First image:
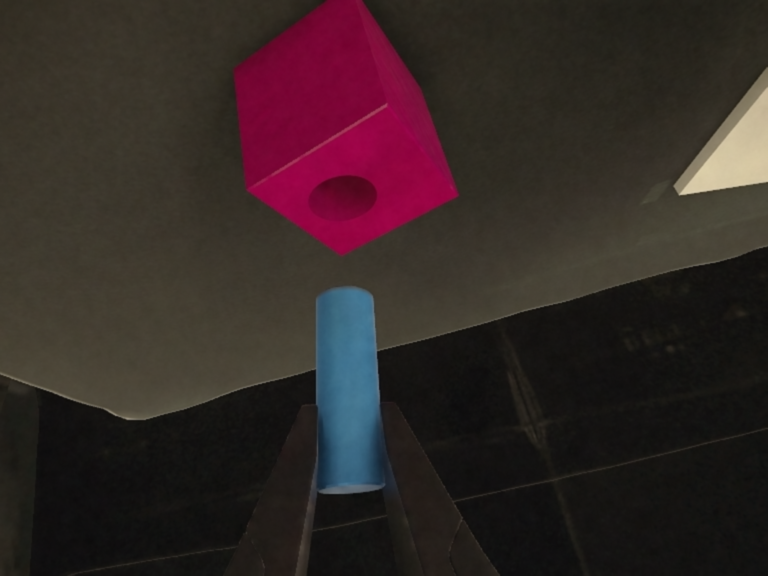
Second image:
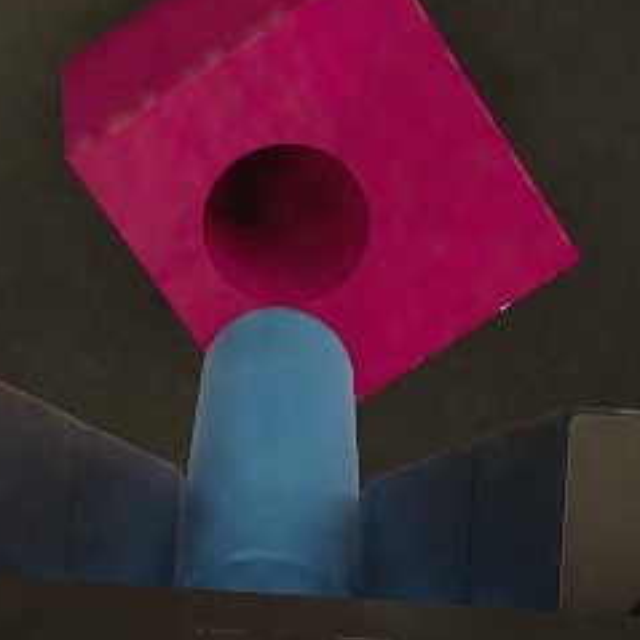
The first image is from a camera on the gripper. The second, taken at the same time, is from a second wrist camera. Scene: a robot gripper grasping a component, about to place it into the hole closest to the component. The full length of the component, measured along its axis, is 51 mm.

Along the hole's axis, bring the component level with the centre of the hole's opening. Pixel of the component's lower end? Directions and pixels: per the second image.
(249, 281)

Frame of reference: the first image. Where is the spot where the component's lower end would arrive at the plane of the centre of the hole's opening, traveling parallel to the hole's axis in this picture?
(328, 216)

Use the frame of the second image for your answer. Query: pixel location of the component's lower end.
(278, 374)

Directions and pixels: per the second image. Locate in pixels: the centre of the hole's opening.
(286, 225)

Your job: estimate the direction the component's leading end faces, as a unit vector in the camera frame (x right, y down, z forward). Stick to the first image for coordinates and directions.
[-0.07, -0.88, 0.47]

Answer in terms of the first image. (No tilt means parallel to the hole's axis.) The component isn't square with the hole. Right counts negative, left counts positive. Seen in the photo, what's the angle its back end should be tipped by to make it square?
-8°

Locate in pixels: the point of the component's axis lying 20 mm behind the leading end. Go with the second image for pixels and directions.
(275, 462)

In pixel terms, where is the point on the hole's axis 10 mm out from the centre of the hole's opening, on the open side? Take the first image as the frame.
(349, 226)

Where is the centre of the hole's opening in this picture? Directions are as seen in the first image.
(343, 199)

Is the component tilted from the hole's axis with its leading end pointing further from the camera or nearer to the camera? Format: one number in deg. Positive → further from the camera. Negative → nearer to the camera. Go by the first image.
-1

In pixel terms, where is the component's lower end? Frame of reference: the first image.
(344, 297)

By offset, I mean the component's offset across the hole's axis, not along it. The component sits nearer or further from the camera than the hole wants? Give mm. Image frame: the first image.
Further, 7 mm.

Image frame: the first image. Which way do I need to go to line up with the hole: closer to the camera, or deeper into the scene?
Closer to the camera.

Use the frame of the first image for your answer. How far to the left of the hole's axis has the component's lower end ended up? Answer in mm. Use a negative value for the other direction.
5

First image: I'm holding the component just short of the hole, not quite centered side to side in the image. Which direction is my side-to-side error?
Leftward.

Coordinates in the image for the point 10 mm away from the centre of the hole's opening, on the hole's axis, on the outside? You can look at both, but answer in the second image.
(297, 252)

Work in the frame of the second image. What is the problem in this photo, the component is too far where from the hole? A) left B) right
A

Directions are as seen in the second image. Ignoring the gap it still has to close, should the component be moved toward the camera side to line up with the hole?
Yes

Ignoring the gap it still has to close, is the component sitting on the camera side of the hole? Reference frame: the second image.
No
